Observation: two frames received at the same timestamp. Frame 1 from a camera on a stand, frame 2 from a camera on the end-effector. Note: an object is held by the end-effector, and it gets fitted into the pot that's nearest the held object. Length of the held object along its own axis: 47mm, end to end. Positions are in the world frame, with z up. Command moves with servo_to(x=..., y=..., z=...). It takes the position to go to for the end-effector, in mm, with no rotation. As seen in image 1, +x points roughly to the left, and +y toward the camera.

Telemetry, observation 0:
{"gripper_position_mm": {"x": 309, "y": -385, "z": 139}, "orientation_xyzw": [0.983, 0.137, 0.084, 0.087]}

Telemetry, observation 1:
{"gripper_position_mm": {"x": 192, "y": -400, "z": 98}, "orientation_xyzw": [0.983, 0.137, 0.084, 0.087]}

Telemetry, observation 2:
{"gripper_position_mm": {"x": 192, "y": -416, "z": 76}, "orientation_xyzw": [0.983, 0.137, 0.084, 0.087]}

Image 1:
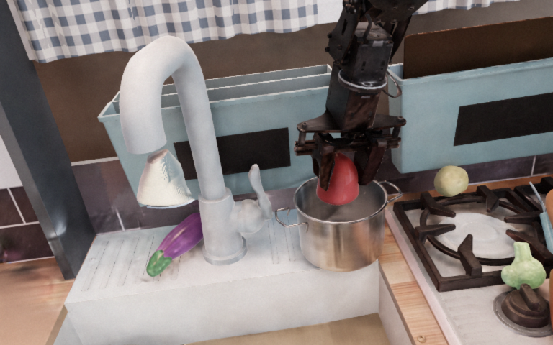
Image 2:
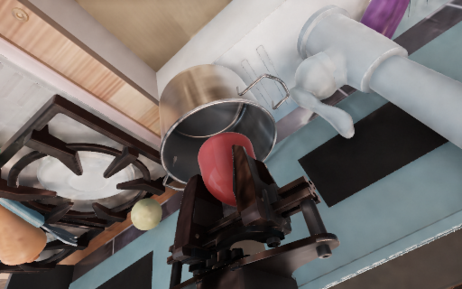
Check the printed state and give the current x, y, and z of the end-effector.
{"x": 192, "y": -416, "z": 76}
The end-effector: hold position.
servo_to(x=192, y=-416, z=76)
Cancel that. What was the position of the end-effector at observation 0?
{"x": 309, "y": -385, "z": 139}
